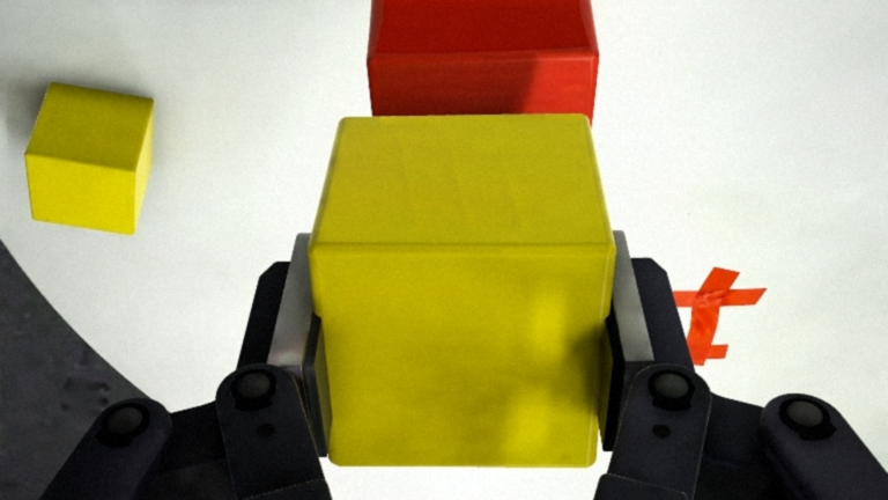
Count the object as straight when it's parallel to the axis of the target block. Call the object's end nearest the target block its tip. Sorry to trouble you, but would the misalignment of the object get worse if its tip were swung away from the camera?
Yes

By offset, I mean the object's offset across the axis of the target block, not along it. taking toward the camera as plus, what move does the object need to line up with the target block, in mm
-2.5 mm

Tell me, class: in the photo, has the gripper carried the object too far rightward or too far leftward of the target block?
It has carried it too far leftward.
